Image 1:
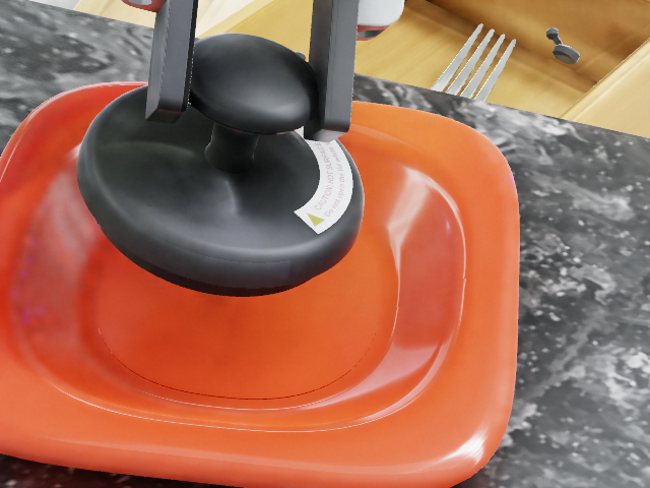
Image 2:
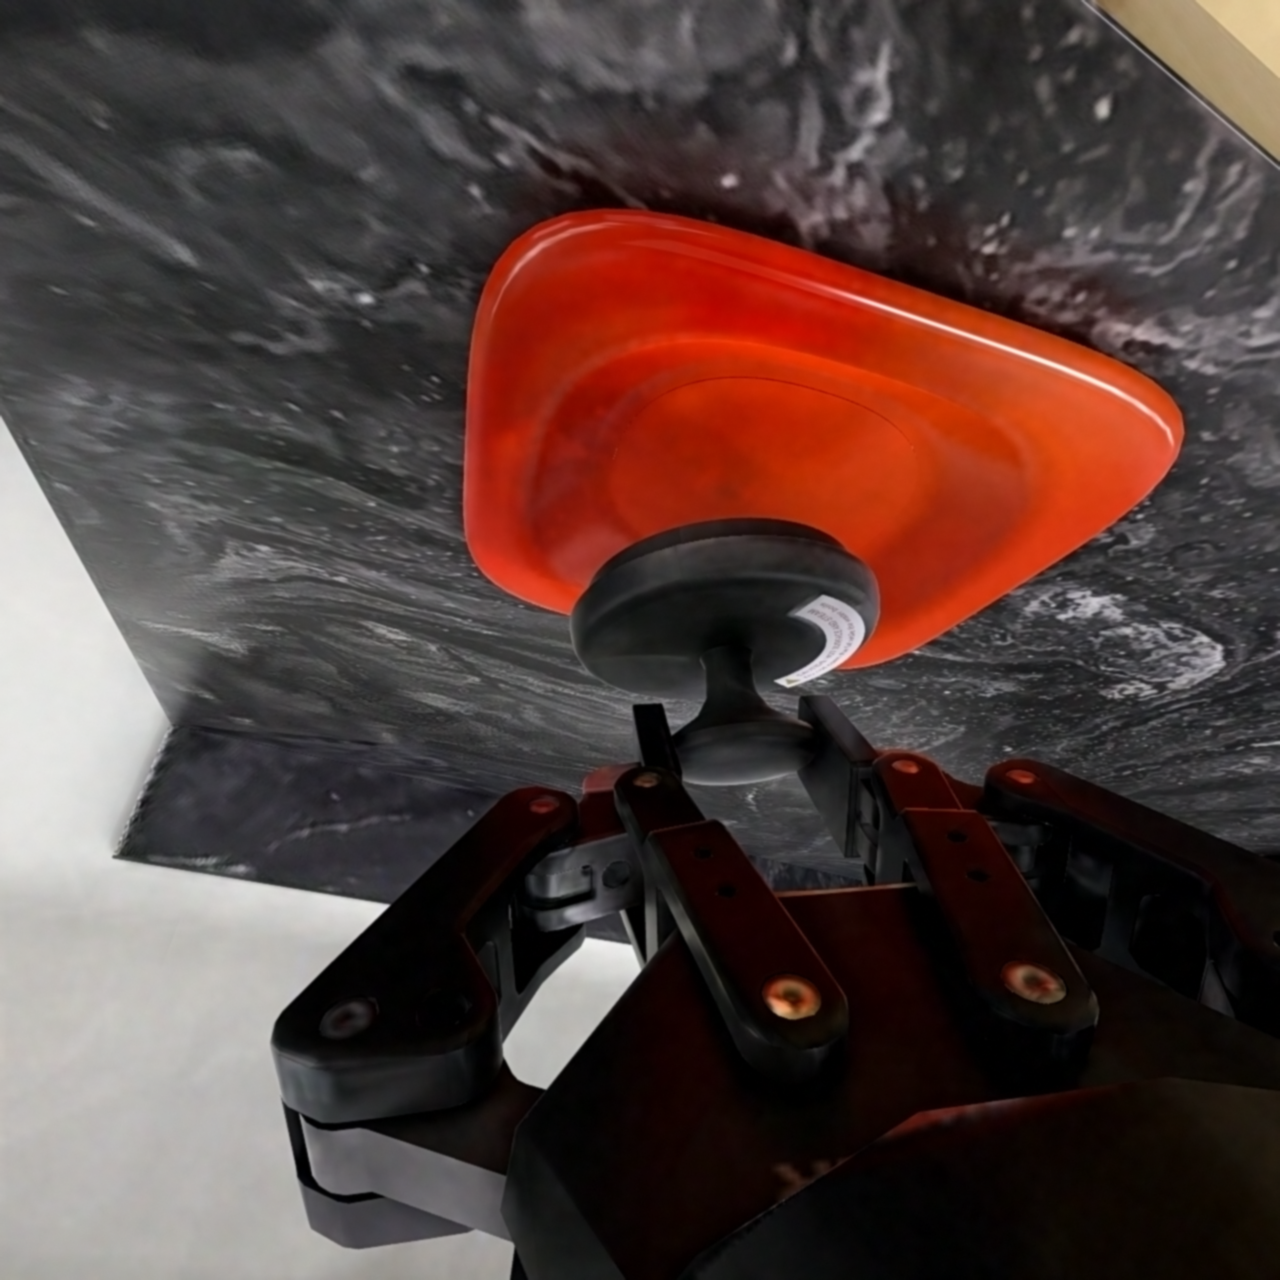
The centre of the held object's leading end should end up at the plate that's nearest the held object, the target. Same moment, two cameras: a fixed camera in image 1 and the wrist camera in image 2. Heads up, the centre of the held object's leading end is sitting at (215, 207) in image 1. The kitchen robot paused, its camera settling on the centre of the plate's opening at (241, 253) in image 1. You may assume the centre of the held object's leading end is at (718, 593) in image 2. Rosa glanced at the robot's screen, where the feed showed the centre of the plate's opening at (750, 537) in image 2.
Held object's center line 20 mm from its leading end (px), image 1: (231, 148)
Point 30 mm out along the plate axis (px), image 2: (742, 640)
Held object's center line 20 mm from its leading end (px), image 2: (727, 666)
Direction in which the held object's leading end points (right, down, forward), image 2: [-0.07, -0.90, 0.42]
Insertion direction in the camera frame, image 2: [0.14, -0.90, 0.42]
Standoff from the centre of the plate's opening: 17.6 mm
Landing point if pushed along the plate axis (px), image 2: (724, 535)
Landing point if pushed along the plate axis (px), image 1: (216, 256)
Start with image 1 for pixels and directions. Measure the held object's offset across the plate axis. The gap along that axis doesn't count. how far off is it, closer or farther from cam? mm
closer, 1.3 mm
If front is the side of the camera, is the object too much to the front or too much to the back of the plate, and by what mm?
Too much to the front, 1.3 mm.
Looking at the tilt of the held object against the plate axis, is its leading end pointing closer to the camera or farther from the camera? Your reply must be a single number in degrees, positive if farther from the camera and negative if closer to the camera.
-1
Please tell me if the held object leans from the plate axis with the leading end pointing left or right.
Left
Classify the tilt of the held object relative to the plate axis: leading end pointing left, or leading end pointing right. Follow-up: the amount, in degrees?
12 degrees left
